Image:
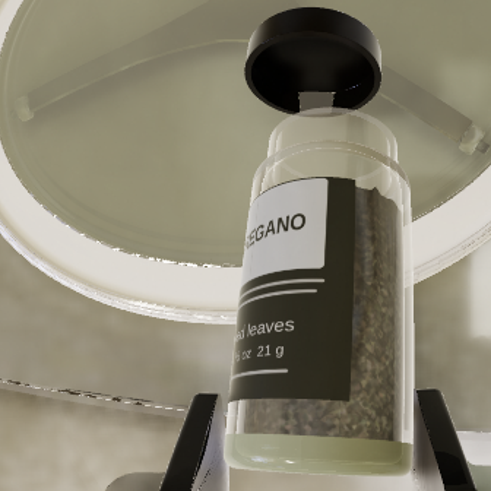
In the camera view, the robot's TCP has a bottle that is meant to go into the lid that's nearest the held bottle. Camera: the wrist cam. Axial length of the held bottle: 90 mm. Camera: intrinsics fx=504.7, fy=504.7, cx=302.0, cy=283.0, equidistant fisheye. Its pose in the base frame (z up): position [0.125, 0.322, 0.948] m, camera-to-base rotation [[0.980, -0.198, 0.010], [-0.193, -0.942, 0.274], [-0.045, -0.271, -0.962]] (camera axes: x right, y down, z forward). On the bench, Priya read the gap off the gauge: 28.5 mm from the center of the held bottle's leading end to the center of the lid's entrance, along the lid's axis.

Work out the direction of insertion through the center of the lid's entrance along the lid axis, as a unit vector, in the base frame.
[0.25, 0.97, -0.02]

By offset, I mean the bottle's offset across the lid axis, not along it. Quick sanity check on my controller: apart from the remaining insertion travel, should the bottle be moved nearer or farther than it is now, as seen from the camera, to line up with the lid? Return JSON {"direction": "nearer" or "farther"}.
{"direction": "farther"}

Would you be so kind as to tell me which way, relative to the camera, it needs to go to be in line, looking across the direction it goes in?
Away from the camera

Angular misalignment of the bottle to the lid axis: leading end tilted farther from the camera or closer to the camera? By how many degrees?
farther, 5°

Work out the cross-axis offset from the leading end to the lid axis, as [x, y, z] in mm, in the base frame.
[-7.3, 1.9, -2.1]

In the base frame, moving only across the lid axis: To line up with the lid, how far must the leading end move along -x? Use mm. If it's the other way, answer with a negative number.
7.3

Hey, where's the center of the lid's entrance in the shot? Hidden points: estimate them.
[312, 79]

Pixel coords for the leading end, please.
[333, 149]

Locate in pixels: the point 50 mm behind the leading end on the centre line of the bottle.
[325, 312]

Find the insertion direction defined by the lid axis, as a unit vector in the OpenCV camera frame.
[0.06, -0.96, 0.29]

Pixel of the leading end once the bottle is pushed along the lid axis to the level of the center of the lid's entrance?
[336, 75]

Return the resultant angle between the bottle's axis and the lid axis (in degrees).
5°
